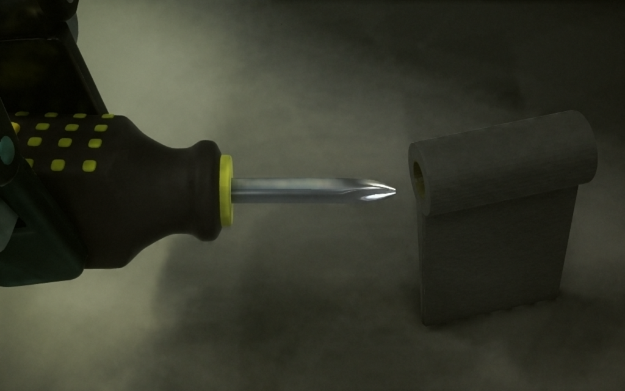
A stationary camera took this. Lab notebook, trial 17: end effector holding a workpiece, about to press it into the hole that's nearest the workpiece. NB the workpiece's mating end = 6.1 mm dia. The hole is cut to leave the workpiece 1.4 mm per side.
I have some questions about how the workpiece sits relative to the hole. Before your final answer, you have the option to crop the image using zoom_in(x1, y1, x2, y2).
zoom_in(250, 100, 460, 310)
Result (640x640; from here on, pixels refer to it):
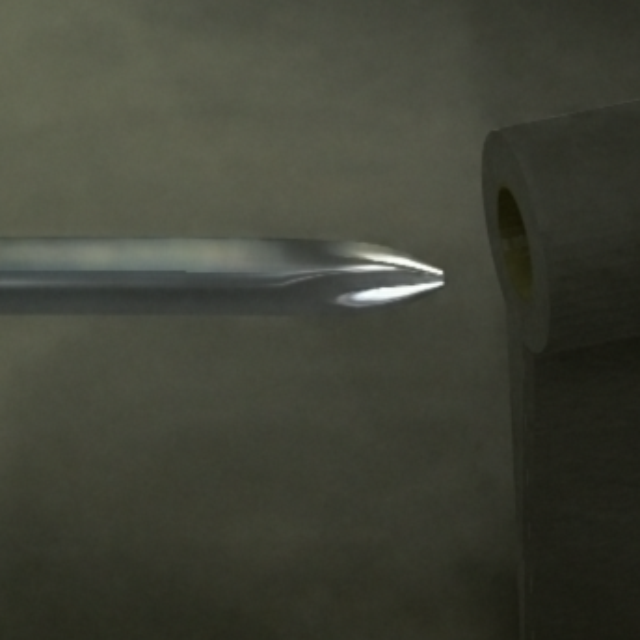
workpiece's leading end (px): (442, 279)
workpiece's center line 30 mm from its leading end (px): (58, 276)
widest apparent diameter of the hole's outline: 113 px
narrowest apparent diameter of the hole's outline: 26 px
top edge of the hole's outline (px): (502, 186)
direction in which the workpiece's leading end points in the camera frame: [1.00, 0.01, 0.06]
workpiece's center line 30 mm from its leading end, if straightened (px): (66, 356)
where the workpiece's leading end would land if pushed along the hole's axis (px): (517, 263)
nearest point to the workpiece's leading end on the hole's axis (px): (439, 257)

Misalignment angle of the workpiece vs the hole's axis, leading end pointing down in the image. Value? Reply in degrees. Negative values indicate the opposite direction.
+12

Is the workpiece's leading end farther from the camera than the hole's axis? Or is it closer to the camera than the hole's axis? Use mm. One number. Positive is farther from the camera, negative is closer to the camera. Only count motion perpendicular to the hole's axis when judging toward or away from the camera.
+0.5

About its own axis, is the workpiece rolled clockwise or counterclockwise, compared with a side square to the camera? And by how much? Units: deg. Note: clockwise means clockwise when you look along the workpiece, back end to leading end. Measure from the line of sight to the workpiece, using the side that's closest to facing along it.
clockwise, 27 degrees
